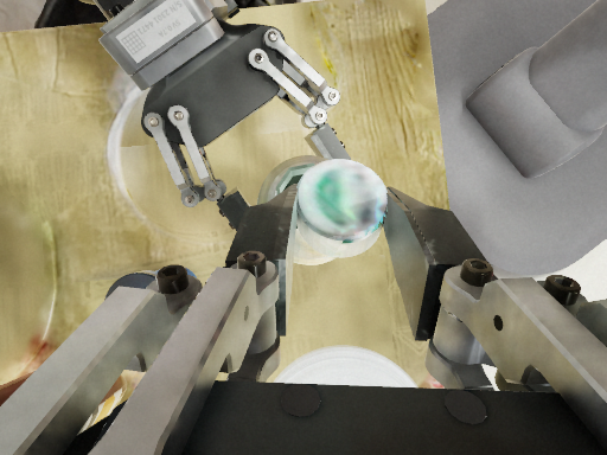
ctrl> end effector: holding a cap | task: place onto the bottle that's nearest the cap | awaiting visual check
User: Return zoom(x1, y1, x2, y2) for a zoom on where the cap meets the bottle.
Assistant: zoom(250, 140, 460, 350)
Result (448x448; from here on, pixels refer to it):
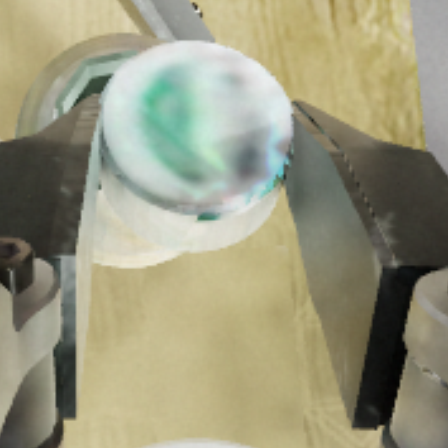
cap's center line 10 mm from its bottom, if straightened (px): (193, 161)
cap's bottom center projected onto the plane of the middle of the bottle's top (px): (182, 175)
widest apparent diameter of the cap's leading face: 184 px
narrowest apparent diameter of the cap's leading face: 161 px
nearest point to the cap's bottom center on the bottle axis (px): (119, 98)
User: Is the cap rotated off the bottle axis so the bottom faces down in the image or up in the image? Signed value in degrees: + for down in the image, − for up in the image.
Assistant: 24
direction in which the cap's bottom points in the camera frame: [0.00, 0.46, 0.89]
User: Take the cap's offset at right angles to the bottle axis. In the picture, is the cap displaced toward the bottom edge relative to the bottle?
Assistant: Yes
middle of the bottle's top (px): (120, 114)
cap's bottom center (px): (189, 167)
